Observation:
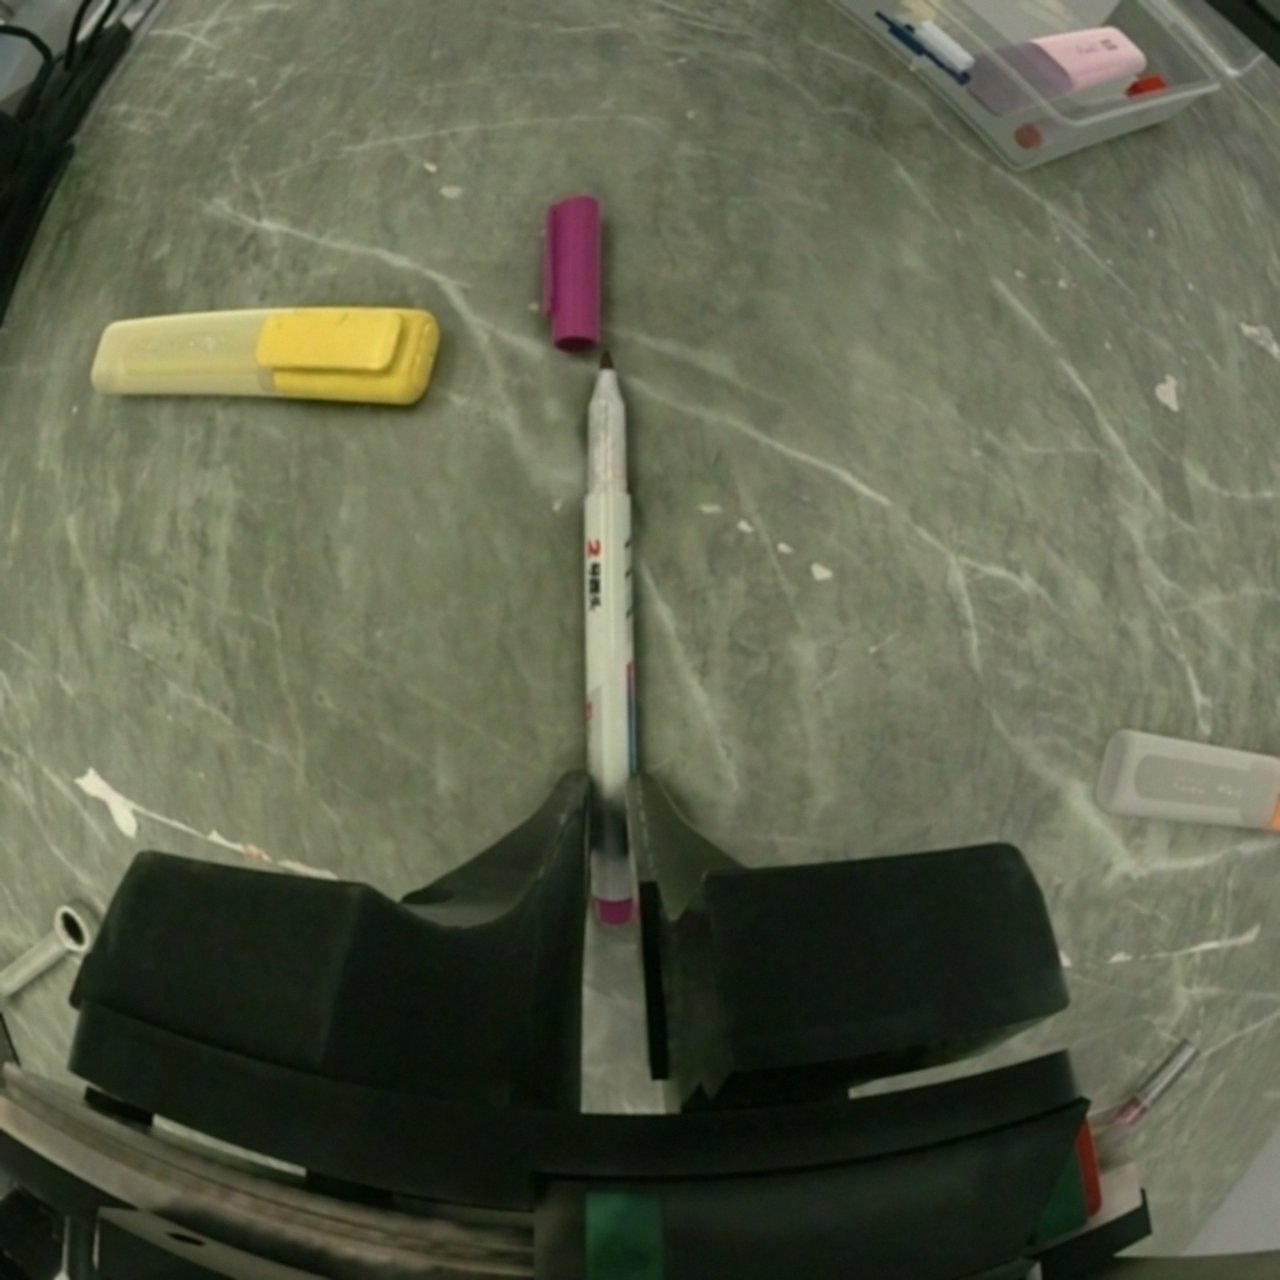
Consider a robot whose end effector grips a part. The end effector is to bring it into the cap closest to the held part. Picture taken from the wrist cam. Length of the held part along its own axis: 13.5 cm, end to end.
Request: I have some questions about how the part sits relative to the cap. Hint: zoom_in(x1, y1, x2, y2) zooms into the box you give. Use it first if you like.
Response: zoom_in(540, 310, 700, 470)
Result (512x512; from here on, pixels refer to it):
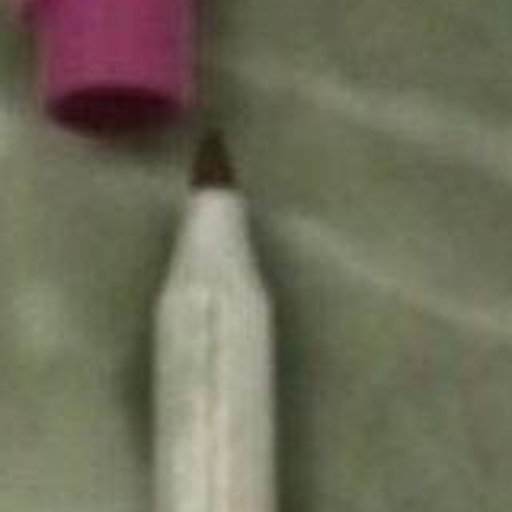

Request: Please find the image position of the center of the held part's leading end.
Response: (212, 130)

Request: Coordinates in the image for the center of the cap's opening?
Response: (114, 111)

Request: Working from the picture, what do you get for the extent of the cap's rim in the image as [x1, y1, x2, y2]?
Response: [50, 85, 178, 135]

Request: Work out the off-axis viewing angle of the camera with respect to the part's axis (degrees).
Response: 67

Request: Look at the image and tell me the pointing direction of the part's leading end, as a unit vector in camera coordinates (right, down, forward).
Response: [-0.01, -1.00, -0.06]

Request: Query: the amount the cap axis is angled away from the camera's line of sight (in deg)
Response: 66

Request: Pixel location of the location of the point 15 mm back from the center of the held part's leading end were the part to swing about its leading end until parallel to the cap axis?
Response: (216, 321)

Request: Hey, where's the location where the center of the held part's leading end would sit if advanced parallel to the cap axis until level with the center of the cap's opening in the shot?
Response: (212, 107)

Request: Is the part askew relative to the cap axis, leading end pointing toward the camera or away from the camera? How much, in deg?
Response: 0°
